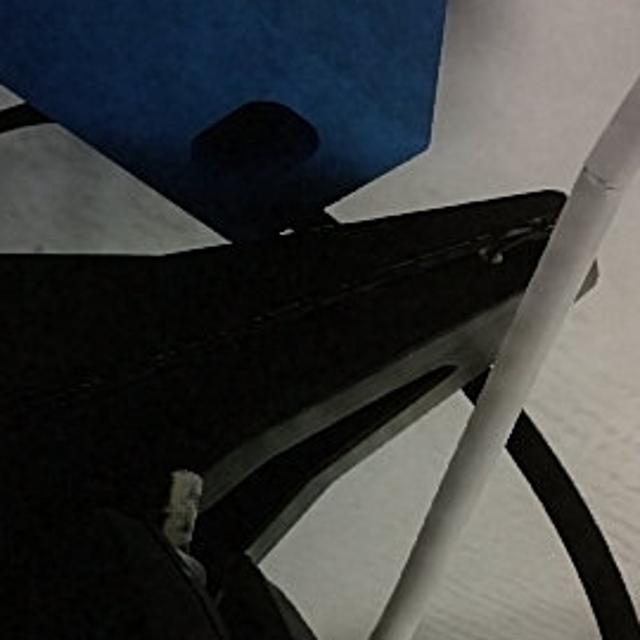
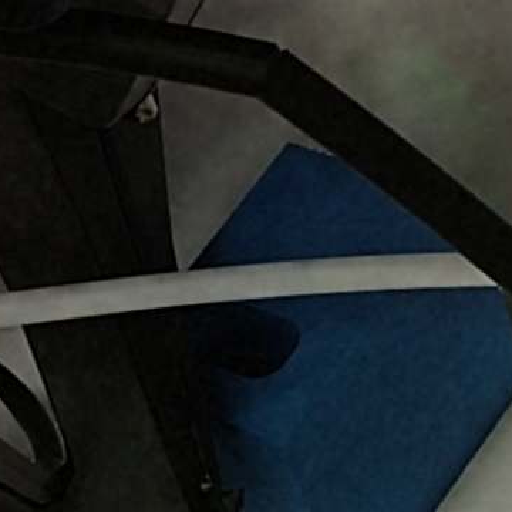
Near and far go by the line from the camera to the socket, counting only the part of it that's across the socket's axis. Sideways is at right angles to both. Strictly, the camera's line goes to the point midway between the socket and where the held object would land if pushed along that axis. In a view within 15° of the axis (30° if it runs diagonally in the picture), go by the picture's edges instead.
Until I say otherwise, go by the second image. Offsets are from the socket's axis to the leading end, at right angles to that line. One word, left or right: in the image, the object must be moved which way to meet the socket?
right

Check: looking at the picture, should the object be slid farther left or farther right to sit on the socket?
Farther right

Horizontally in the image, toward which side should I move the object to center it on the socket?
The right.

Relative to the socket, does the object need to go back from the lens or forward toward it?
Forward toward the lens, 2 mm.

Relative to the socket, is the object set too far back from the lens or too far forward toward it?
Too far back from the lens, 2 mm.
